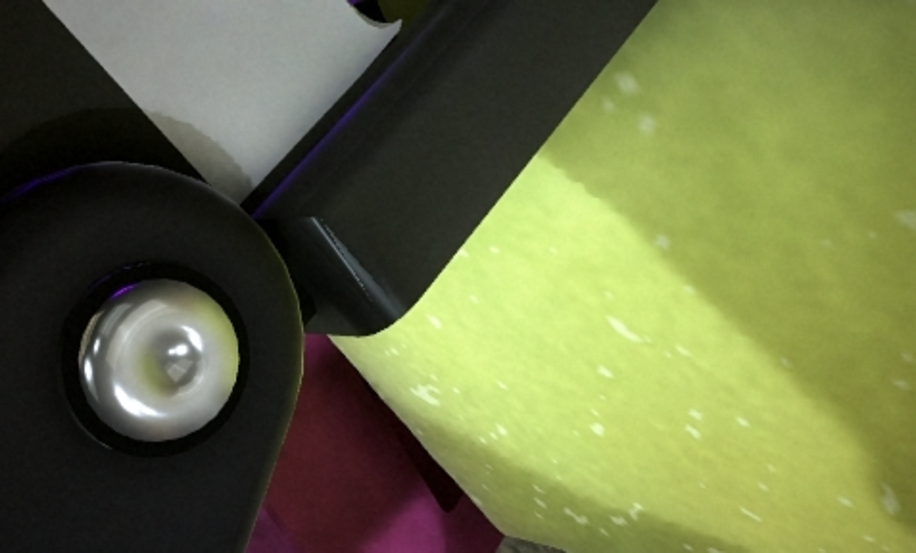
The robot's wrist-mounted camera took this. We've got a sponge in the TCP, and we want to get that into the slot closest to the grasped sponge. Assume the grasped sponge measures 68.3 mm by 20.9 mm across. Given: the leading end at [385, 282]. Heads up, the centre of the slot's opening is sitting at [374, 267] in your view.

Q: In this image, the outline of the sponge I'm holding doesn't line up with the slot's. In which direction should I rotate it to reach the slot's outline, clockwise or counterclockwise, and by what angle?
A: Clockwise, 4°.
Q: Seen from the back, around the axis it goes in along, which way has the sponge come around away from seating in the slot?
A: Counterclockwise
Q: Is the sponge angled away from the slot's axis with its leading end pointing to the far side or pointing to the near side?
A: Far side
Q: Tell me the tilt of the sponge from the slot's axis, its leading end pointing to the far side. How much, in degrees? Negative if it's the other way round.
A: 14
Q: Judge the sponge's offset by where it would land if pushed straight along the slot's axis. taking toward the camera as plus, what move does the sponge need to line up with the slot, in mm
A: -6.2 mm
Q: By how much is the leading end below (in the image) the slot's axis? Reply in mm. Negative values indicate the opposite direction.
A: 1.8
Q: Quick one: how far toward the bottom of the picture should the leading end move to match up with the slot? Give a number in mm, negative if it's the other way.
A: -1.8
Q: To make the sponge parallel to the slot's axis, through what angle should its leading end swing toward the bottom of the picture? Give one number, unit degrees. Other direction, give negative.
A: -1
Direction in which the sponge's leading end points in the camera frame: [-0.58, 0.02, 0.81]
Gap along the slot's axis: 7.3 mm
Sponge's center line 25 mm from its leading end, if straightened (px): [570, 278]
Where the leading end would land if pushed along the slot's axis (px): [339, 283]
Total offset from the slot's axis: 6.5 mm
